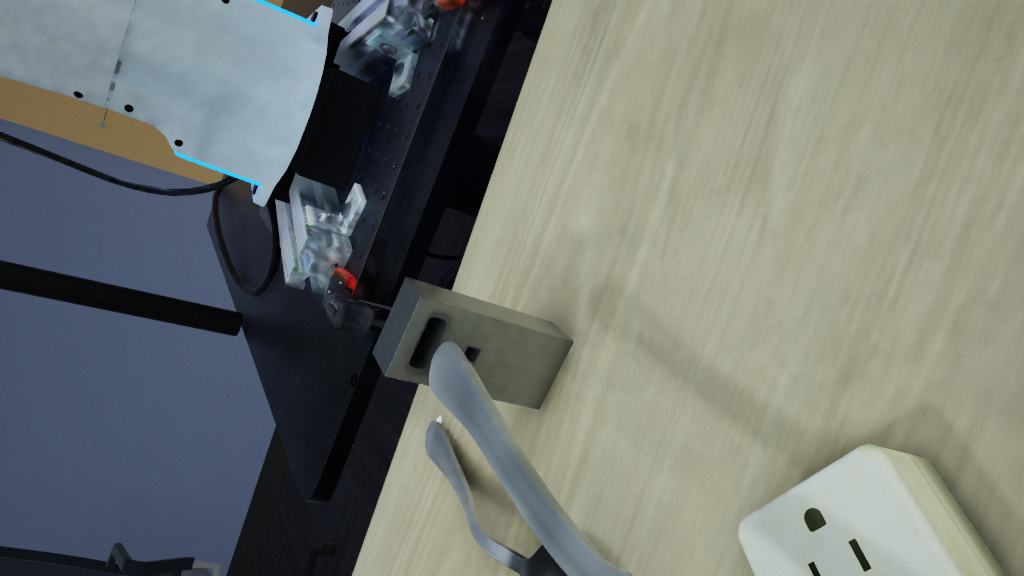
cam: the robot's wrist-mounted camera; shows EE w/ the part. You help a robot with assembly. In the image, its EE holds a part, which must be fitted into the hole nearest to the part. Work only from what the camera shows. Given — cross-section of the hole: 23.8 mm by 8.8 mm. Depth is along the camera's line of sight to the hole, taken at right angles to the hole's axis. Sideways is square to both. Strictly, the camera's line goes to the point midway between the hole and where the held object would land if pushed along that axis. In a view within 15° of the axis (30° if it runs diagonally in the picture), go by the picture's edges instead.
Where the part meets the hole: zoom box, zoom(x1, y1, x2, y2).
zoom(330, 280, 570, 520)
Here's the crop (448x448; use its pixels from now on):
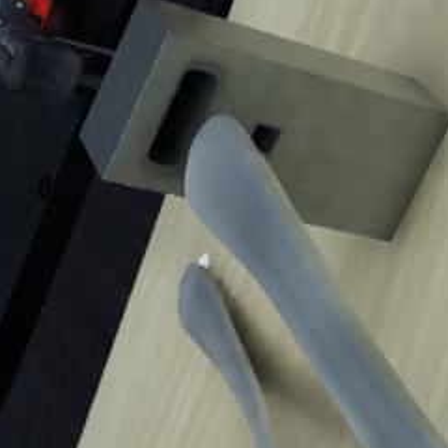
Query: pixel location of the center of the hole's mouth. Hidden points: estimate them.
(183, 118)
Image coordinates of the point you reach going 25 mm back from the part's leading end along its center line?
(241, 203)
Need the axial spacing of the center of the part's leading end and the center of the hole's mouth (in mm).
18.4
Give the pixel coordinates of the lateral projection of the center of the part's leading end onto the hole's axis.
(210, 158)
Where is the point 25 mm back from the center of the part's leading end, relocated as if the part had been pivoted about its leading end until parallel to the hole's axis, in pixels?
(241, 204)
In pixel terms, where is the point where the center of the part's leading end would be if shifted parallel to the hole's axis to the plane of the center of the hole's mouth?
(172, 102)
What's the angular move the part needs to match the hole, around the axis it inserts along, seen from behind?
2 degrees clockwise
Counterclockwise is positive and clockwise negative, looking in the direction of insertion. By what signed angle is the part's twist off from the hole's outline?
+2°
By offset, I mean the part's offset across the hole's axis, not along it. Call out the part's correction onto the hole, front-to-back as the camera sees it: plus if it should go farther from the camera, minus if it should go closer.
+5.0 mm
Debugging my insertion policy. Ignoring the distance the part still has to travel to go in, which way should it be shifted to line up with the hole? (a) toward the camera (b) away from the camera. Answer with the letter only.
b
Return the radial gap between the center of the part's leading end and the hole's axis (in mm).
5.0
